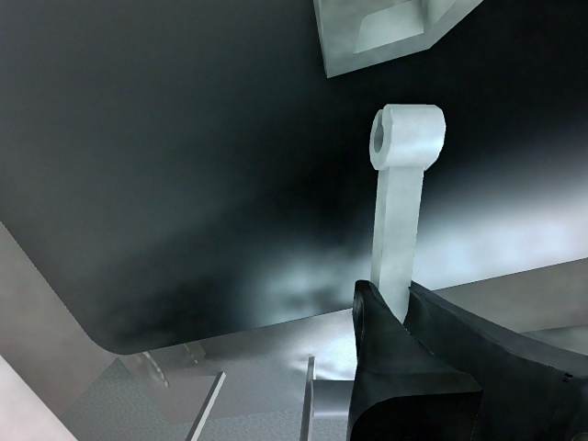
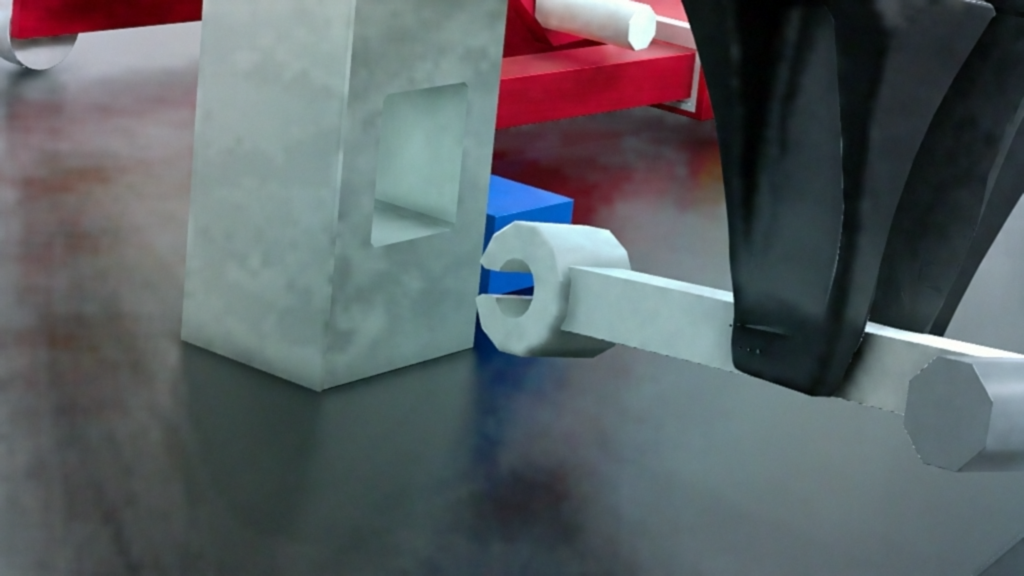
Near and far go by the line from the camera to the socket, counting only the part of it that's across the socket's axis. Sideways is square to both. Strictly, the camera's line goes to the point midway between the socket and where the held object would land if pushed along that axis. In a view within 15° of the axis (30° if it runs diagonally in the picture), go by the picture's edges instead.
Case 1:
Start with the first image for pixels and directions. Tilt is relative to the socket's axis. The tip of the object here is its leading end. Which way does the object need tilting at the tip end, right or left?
Left

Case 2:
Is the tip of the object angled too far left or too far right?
Too far right

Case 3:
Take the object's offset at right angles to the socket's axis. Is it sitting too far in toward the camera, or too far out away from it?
Too far out away from it

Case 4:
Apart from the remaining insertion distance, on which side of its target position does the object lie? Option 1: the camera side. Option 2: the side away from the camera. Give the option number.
2

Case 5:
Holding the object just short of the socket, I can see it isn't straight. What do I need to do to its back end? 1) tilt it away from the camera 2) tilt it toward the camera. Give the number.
1

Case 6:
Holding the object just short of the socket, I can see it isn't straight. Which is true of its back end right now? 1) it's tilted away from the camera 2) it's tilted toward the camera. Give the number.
2

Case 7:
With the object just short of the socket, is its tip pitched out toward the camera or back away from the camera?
Back away from the camera
